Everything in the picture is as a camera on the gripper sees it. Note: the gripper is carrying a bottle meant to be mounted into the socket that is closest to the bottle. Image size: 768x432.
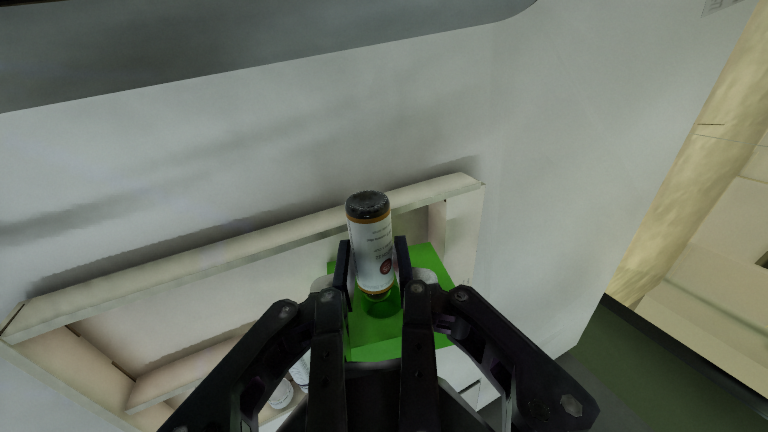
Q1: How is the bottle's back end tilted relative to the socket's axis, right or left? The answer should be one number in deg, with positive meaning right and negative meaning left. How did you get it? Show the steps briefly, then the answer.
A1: Leading end at (377, 290)
50 mm back along its center line: (370, 230)
If it were straight, that would be at (368, 230)
The difference has a component of 1.9 px right
At about 1.78 px/mm, that's 1.9 / 1.78 = 1.1 mm
Its back end leans asin(1.1 / 50) = 1° that way, so its leading end points left
So: 1
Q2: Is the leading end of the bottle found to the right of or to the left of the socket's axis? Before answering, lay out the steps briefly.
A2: Leading end at (377, 290), socket at (382, 299)
Gap along the axis ≈ 4.3 mm
Pushed straight in, it lands at (377, 294)
Its miss has a component of 4.1 px left
Scale that way ≈ 1.5 px/mm
Offset = 4.1 / 1.5 = 2.7 mm
So: Left
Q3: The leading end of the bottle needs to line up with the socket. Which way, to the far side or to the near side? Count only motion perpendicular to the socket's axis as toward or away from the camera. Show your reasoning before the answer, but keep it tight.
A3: Leading end at (377, 290), socket at (382, 299)
Gap along the axis ≈ 4.3 mm
Pushed straight in, it lands at (377, 294)
Its miss has a component of 5.3 px to the far side
Scale that way ≈ 1.2 px/mm
Offset = 5.3 / 1.2 = 4.4 mm
So: Near side
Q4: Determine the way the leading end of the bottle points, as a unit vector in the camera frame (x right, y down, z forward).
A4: [0.06, 0.83, 0.55]
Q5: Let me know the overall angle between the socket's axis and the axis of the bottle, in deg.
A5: 1
